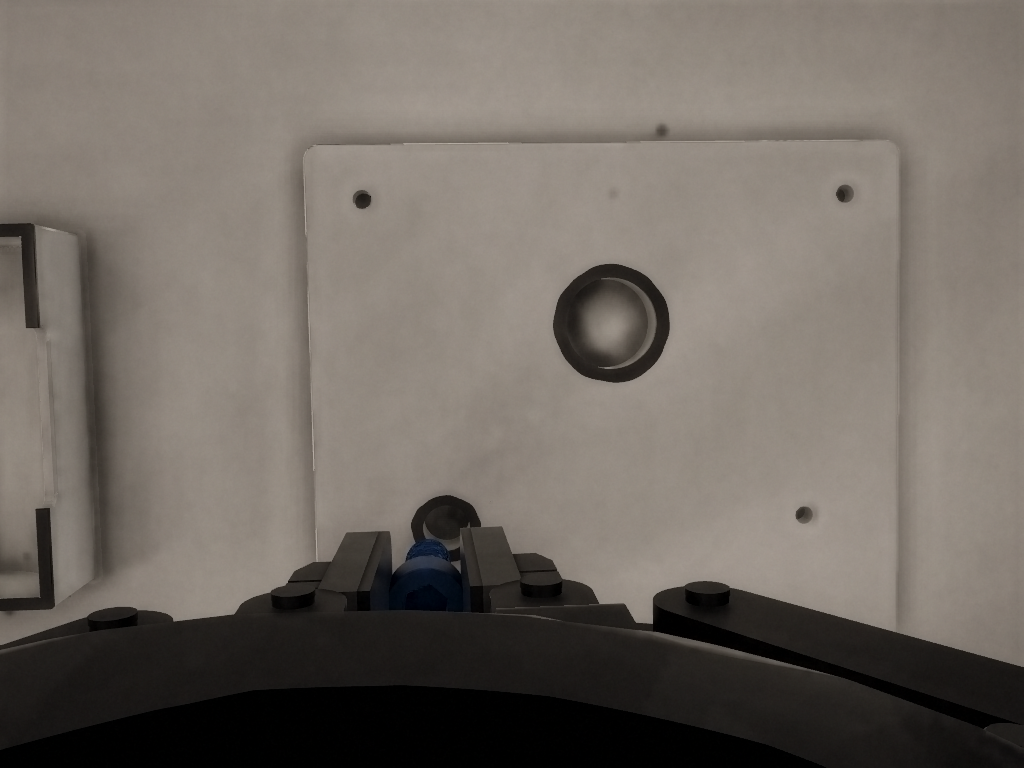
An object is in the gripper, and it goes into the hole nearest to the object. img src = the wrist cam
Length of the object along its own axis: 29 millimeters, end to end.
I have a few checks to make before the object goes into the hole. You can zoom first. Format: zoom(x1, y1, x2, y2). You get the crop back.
zoom(360, 480, 510, 630)
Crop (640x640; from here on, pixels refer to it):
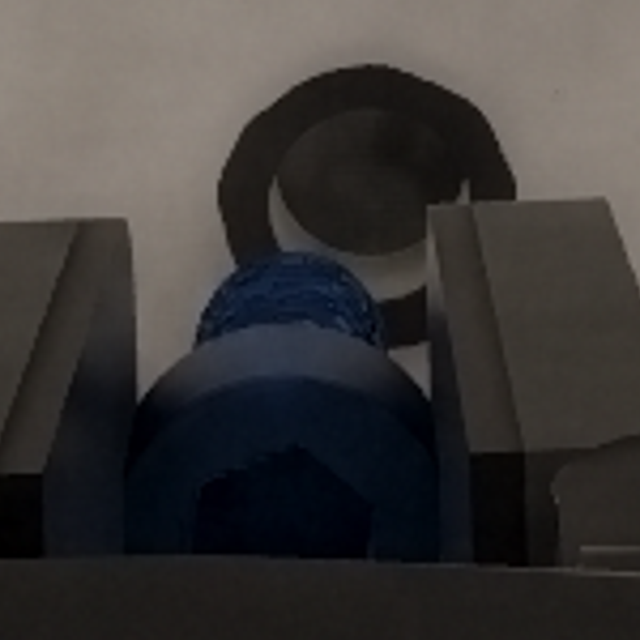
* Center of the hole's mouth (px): (369, 207)
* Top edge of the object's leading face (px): (291, 249)
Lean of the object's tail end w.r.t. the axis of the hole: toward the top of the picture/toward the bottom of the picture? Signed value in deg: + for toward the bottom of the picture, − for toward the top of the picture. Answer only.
1
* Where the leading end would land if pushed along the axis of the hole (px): (294, 317)
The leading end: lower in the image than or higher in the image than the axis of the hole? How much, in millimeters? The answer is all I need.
5 mm lower
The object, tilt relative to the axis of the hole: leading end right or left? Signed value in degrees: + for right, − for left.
-1
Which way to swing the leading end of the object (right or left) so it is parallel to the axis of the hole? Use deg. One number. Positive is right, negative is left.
1
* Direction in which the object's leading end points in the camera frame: [-0.08, -0.07, 0.99]
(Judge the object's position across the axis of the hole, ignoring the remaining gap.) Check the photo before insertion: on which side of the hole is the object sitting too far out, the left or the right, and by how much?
The left, 3 mm
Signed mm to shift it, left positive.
-3 mm
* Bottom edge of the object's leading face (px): (292, 439)
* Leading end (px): (291, 344)
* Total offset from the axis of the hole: 6 mm
